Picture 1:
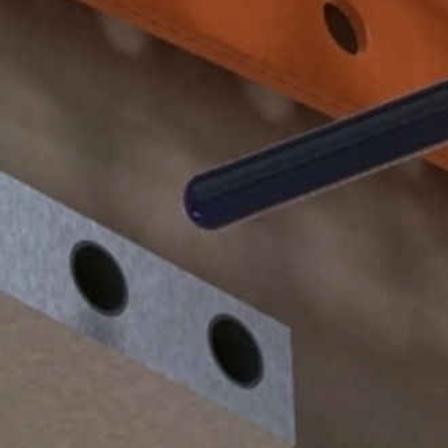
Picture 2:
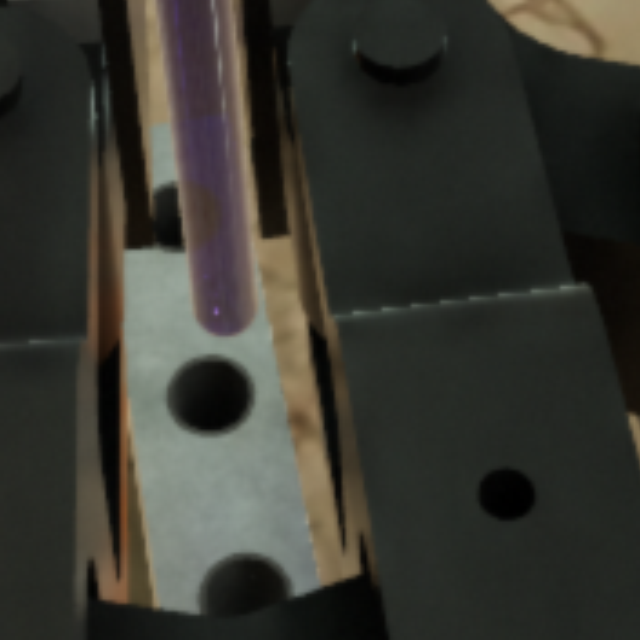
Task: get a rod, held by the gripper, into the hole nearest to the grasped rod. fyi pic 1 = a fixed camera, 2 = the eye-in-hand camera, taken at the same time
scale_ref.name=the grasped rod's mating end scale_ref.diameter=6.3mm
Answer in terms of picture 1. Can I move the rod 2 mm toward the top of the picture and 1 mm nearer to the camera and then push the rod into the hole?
No. That move goes the wrong way. Tilt the rod's back end 8 degrees toward the top of the picture and 7 degrees nearer to the camera, pivoting on its leading end. Move the rod 2 mm toward the bottom of the picture and 1 mm nearer to the camera. Then slide it straight in.

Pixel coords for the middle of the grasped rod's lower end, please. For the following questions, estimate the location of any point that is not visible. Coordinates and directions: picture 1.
x=187, y=210

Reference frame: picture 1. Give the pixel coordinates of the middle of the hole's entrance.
x=99, y=278

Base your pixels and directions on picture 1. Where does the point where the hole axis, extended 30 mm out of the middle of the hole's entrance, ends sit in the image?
x=307, y=160

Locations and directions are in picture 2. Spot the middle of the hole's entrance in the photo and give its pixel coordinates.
x=210, y=395

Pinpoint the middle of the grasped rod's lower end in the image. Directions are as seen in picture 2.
x=226, y=314

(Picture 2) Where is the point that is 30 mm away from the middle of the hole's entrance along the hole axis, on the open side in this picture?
x=193, y=213

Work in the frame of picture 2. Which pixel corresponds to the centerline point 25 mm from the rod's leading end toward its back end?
x=214, y=199

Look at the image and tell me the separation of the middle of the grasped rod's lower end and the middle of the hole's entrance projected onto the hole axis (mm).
13

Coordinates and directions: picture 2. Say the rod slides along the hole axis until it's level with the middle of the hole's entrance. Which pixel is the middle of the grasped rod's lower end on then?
x=233, y=391

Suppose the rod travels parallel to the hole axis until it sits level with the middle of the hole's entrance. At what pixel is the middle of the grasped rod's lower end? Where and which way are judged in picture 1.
x=98, y=260
